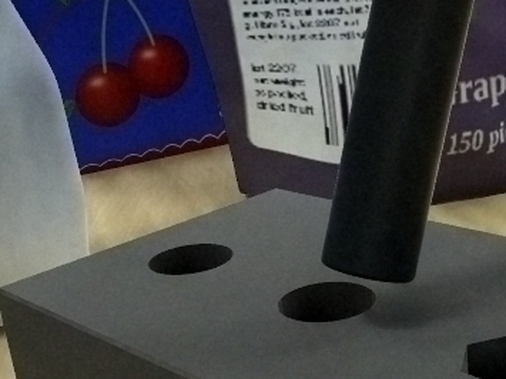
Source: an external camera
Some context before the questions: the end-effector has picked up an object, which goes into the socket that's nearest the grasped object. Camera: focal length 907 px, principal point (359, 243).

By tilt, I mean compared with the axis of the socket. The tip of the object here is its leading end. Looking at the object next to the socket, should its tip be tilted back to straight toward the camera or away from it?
Its tip should be tilted back away from the camera.

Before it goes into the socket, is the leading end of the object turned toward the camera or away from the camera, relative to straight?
toward

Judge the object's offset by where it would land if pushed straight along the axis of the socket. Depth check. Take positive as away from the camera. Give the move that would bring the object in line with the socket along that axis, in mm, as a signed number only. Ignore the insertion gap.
+7.2

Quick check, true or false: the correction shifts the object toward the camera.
False

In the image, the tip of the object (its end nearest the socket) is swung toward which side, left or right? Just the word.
left

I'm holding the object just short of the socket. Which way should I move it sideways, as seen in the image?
Left.

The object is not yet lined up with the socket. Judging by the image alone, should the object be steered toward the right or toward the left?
Toward the left

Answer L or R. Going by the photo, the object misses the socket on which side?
R
